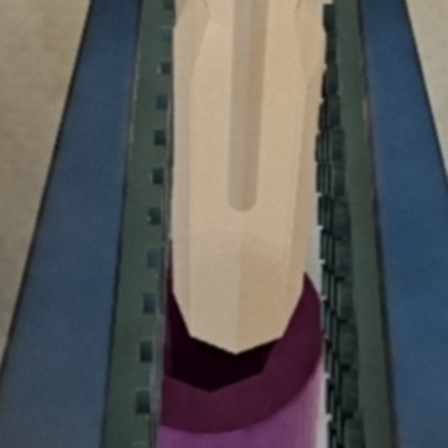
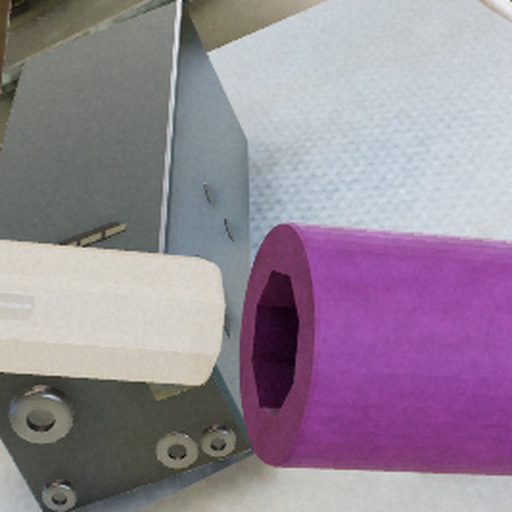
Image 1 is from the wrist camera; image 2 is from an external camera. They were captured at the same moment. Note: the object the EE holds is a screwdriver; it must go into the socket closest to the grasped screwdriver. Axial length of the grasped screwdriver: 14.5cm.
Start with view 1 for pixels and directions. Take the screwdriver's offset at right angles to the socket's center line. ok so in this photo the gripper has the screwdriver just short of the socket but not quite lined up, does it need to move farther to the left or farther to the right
farther to the left

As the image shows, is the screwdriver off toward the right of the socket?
Yes

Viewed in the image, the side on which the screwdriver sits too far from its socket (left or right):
Right

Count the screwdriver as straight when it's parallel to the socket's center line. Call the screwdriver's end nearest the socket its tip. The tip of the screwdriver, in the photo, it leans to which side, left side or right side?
left

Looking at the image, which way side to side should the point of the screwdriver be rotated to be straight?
Right

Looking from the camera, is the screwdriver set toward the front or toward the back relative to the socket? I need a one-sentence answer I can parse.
It is set toward the front.
